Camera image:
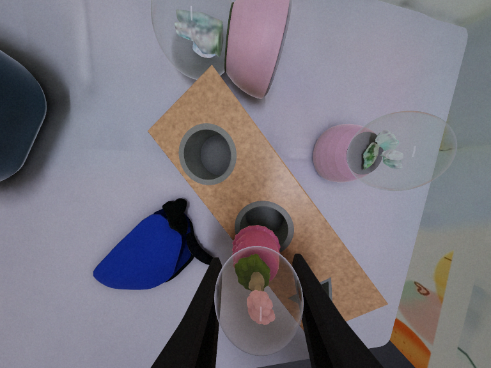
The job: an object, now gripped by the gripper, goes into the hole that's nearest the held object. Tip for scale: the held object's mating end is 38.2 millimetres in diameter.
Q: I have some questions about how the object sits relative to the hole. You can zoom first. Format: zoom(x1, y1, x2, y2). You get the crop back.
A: zoom(160, 158, 370, 368)
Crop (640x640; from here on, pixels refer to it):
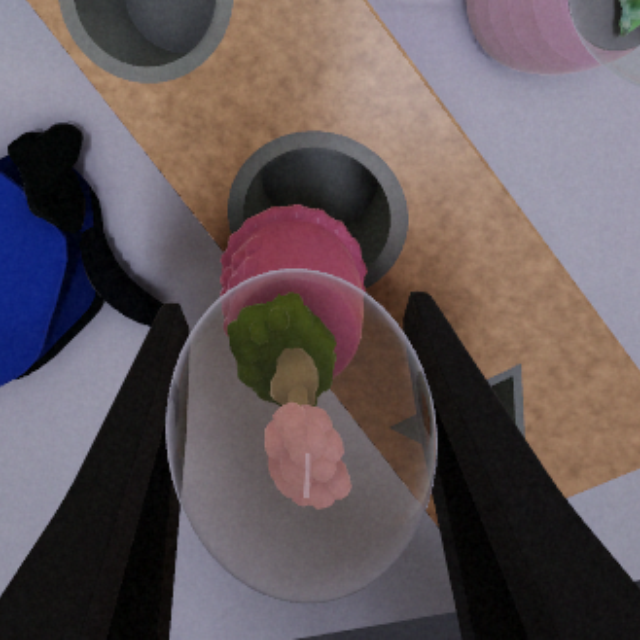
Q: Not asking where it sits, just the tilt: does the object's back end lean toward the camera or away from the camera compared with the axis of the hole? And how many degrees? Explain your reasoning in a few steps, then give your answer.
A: Leading end at (292, 268)
50 mm back along its center line: (299, 446)
If it were straight, that would be at (266, 446)
The difference has a component of 5.5 px toward the camera
At about 5.25 px/mm, that's 5.5 / 5.25 = 1.0 mm
Its back end leans asin(1.0 / 50) = 1° that way, so its leading end points away from the camera
=> toward, 1°
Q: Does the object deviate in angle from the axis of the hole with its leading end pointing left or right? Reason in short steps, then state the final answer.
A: Leading end at (292, 268)
50 mm back along its center line: (299, 446)
If it were straight, that would be at (266, 446)
The difference has a component of 33.8 px right
At about 6.38 px/mm, that's 33.8 / 6.38 = 5.3 mm
Its back end leans asin(5.3 / 50) = 6° that way, so its leading end points left
=> left
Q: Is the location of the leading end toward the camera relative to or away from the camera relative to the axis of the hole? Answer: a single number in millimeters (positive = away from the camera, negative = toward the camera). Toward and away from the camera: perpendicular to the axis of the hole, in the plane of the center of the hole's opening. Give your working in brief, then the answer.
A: Leading end at (292, 268), hole at (315, 217)
Gap along the axis ≈ 4.1 mm
Pushed straight in, it lands at (293, 260)
Its miss has a component of 45.8 px away from the camera
Scale that way ≈ 3.42 px/mm
Offset = 45.8 / 3.42 = 13.4 mm
=> 13.4
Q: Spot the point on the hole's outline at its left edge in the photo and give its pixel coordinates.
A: (243, 206)
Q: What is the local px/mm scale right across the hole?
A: 3.8
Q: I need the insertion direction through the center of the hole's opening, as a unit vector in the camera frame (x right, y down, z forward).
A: [0.15, -0.17, 0.97]
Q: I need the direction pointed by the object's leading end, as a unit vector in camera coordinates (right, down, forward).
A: [0.04, -0.17, 0.99]
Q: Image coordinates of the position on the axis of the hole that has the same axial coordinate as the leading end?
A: (314, 224)
